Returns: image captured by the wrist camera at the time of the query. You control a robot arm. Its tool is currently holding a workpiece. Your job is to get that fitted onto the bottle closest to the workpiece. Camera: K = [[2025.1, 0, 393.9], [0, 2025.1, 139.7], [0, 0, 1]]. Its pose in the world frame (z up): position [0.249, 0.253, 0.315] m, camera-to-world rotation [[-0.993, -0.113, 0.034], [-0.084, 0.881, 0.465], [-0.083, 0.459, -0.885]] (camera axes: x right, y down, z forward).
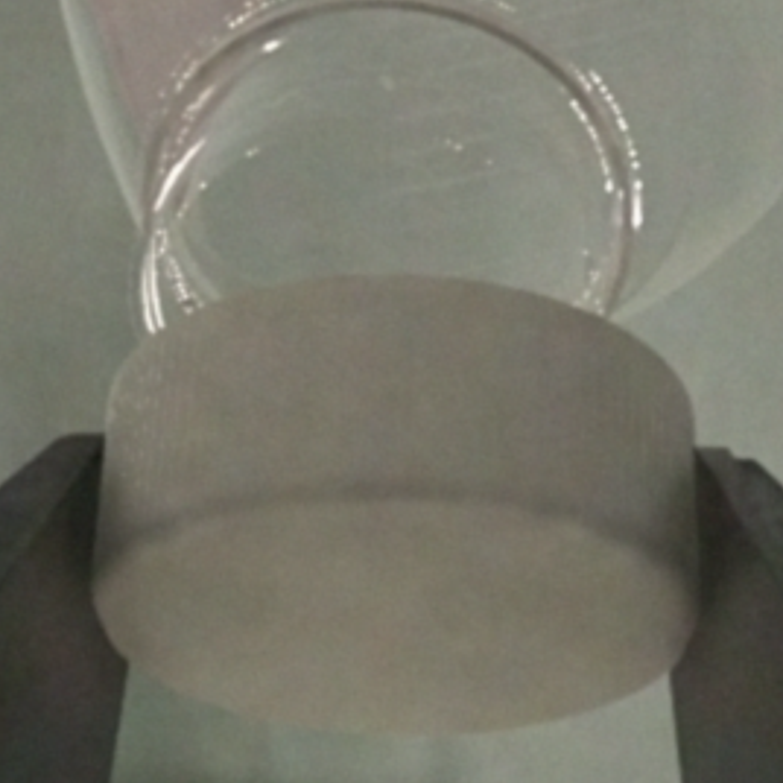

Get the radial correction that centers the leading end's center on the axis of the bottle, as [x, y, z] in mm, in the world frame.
[3.7, 0.0, 0.0]
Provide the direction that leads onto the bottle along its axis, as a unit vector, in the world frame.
[0.00, 0.00, -1.00]
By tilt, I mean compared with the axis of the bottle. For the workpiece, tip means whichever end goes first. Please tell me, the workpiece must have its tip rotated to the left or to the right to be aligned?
To the right.
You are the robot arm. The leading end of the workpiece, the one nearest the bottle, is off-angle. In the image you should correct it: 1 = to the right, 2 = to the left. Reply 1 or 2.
1
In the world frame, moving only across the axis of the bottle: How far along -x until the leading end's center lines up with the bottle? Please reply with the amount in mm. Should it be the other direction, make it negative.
-3.7
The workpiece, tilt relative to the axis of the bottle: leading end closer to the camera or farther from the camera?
Closer
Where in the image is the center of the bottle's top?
(369, 322)
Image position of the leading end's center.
(401, 428)
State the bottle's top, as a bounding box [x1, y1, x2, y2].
[139, 113, 603, 511]
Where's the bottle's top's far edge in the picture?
(341, 508)
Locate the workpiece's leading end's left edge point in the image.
(108, 408)
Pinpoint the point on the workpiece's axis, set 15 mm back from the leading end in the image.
(394, 621)
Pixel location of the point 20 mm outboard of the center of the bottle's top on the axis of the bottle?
(342, 474)
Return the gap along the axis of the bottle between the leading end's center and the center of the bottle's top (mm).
13.7 mm
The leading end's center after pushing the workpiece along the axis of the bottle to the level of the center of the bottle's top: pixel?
(414, 327)
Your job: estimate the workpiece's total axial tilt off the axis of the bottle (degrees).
26°
